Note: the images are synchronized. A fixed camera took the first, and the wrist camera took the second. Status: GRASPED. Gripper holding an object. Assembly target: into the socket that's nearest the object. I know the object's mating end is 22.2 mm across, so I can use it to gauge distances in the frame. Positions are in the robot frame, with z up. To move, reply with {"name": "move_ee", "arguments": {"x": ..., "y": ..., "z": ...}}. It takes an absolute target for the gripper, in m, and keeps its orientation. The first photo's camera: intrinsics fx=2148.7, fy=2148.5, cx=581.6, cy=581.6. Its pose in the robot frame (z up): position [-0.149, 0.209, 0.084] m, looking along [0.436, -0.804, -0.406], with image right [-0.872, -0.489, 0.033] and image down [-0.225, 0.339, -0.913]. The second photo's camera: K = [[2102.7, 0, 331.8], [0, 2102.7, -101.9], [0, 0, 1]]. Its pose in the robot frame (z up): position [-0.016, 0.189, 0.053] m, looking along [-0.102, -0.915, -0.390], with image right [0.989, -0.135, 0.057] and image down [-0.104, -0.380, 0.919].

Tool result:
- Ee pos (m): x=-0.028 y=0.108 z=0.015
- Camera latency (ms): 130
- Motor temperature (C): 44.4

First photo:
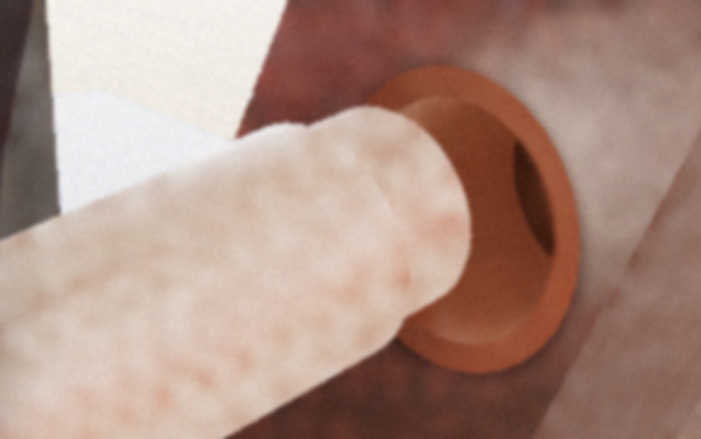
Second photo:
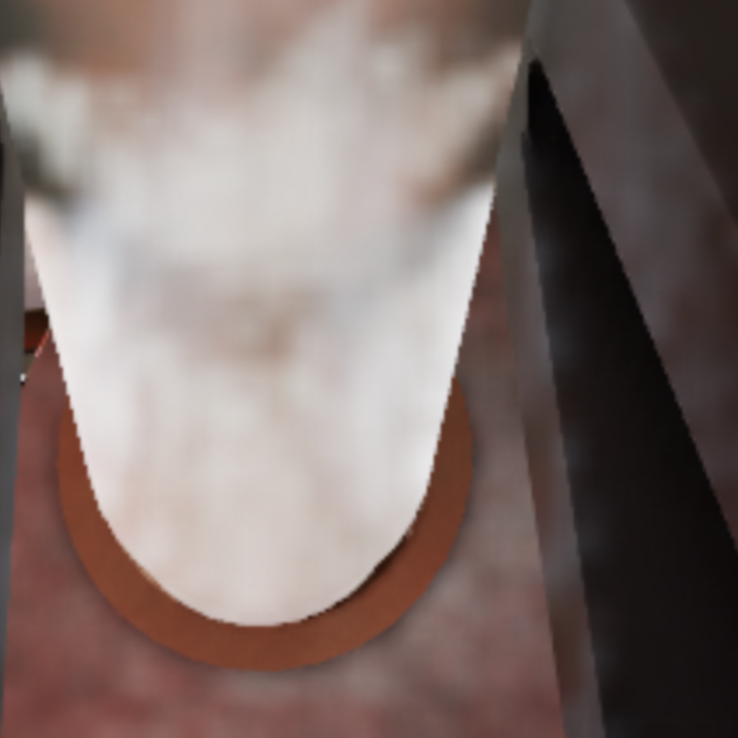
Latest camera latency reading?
130 ms
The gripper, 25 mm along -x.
{"name": "move_ee", "arguments": {"x": -0.053, "y": 0.108, "z": 0.015}}
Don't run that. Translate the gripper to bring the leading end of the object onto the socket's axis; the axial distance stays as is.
{"name": "move_ee", "arguments": {"x": -0.028, "y": 0.108, "z": 0.011}}
